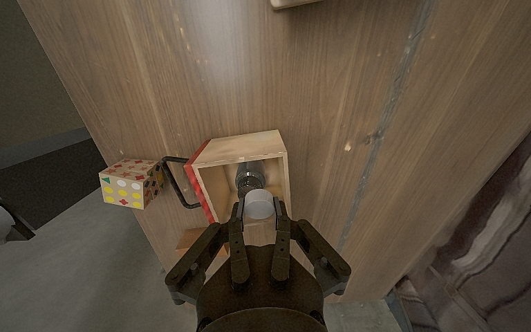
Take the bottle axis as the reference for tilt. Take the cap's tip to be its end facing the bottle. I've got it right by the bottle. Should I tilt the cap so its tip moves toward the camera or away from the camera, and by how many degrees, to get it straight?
Tip away from the camera, 8°

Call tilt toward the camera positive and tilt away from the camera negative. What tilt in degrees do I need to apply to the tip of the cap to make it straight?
-8°

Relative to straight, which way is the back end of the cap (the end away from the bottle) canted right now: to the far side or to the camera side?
Far side

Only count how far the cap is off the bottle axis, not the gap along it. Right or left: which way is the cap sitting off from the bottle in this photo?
right

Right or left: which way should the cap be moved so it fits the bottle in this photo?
left

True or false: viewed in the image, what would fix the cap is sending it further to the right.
False
